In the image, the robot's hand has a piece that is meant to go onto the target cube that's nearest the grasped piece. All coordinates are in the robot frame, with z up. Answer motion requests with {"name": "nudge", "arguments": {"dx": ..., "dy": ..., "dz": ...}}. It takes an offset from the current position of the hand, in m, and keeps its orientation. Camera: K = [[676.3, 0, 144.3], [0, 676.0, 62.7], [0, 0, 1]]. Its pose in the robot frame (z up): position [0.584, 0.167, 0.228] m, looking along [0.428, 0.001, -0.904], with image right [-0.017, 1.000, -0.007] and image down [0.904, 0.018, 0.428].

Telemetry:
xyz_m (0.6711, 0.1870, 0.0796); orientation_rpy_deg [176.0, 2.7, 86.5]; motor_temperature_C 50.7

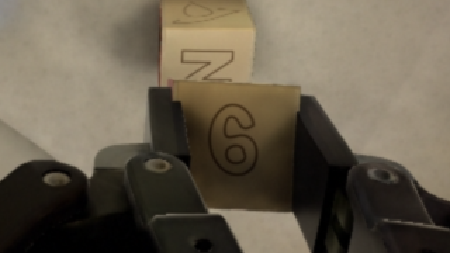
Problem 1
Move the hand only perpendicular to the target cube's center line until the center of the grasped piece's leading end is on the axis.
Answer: {"name": "nudge", "arguments": {"dx": -0.0023, "dy": -0.0007, "dz": 0.0000}}

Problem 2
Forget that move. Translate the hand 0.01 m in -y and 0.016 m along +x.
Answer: {"name": "nudge", "arguments": {"dx": 0.0160, "dy": -0.0100, "dz": 0.0000}}
